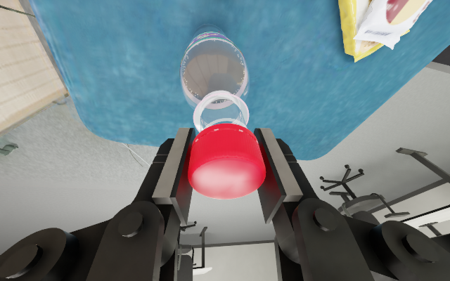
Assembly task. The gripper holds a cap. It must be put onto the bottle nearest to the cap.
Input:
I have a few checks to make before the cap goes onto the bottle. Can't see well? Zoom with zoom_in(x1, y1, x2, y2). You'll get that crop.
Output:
zoom_in(170, 110, 290, 230)
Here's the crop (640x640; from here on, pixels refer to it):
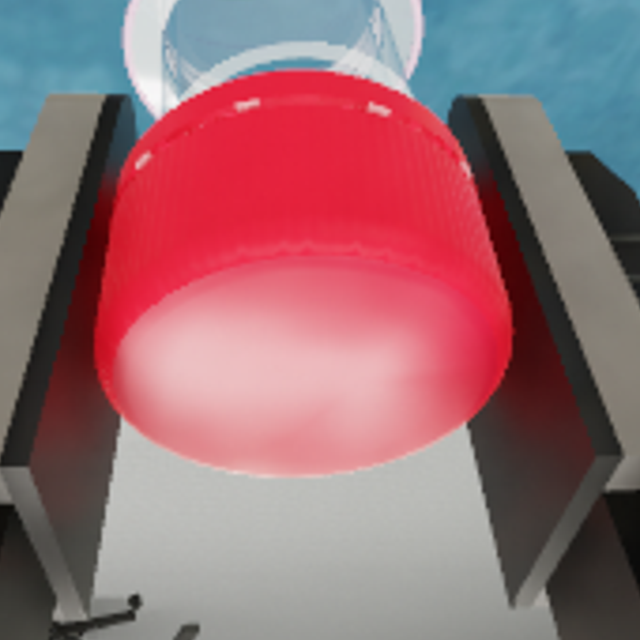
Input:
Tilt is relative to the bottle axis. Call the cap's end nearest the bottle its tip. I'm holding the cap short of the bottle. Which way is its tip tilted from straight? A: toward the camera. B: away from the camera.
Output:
B
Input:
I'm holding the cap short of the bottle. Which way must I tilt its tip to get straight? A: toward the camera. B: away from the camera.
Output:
A
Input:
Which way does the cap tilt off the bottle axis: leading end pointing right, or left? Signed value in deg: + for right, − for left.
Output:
3
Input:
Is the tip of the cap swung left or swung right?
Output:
It's swung right.
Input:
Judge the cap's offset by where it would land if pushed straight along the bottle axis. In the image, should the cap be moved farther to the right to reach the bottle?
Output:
Yes
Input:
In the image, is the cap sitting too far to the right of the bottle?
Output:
No
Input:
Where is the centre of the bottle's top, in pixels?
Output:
(293, 150)
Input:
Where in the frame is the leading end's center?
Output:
(295, 215)
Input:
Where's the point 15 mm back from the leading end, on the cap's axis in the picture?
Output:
(305, 362)
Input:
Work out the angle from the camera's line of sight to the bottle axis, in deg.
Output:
43°
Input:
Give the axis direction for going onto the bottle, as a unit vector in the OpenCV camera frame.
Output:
[-0.11, -0.68, 0.72]
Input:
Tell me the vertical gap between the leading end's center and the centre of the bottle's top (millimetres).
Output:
8.3 mm
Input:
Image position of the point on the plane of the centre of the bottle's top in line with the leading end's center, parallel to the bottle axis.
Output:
(285, 151)
